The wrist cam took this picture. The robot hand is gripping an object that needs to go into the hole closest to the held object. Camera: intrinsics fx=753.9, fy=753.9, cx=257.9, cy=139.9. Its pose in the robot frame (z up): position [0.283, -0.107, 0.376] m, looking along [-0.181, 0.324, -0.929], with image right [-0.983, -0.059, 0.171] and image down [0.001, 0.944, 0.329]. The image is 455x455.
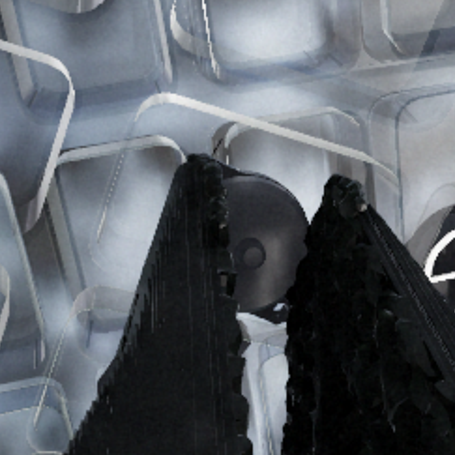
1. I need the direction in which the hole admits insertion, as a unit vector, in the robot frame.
[0.00, 0.00, -1.00]
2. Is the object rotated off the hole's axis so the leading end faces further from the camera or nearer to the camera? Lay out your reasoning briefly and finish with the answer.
Leading end at (238, 237)
10 mm back along its center line: (254, 259)
If it were straight, that would be at (250, 272)
The difference has a component of 10.2 px nearer to the camera
At about 6.87 px/mm, that's 10.2 / 6.87 = 1.5 mm
Its rear end leans asin(1.5 / 10) = 9° that way, so its leading end points further from the camera
Answer: further
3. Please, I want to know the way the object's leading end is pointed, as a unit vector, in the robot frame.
[0.05, 0.18, -0.98]
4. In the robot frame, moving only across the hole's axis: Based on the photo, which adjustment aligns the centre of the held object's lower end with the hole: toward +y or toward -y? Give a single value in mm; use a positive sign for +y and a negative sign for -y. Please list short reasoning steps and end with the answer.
Move to the right ≈ 2.9 mm, along [-0.93, -0.36, 0.00]
Move further from the camera ≈ 0.4 mm, along [-0.36, 0.93, 0.00]
y: 2.9 × -0.36 + 0.4 × 0.93 = -0.7 mm
Answer: -0.7
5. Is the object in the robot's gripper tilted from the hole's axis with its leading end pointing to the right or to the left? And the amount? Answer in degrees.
6° left
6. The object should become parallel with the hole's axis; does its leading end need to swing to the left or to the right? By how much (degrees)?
6° right
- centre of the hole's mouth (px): (253, 219)
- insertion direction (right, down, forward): [-0.17, -0.33, 0.93]
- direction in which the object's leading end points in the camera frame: [-0.23, -0.16, 0.96]
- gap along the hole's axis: 4.5 mm
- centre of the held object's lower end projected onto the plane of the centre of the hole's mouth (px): (234, 223)
